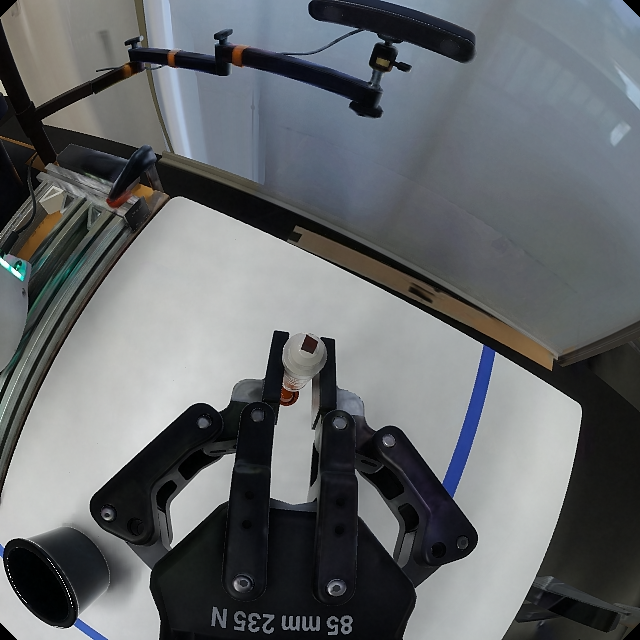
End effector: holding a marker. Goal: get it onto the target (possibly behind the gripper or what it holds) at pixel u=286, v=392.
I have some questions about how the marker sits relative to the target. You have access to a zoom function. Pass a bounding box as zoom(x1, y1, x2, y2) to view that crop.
zoom(240, 320, 340, 420)
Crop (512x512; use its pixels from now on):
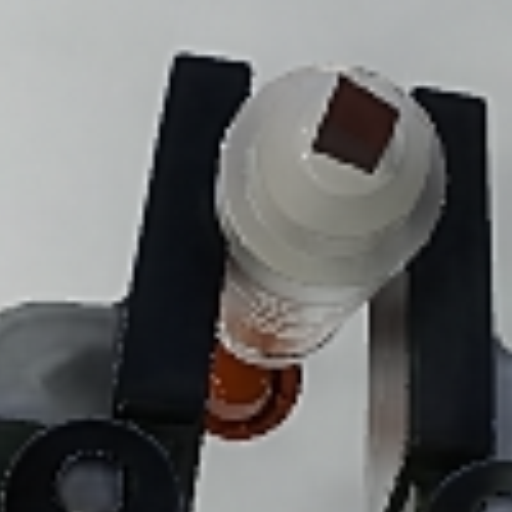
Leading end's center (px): x=272, y=299
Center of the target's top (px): x=239, y=370
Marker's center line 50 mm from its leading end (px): x=297, y=249
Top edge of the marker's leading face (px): x=274, y=232
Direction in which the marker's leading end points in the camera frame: [-0.13, 0.29, 0.95]
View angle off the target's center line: 7 degrees
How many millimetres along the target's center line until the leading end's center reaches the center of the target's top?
Can't tell exactly when looking along the axis: about 0 to 12 mm. A look from the side would settle it.
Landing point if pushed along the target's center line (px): x=269, y=306
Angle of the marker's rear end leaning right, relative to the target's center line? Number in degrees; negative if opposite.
-1
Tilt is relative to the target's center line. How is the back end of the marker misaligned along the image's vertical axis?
Tilted down
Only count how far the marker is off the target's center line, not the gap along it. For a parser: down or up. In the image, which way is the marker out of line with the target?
up
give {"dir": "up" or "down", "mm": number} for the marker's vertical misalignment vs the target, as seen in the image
{"dir": "up", "mm": 9.0}
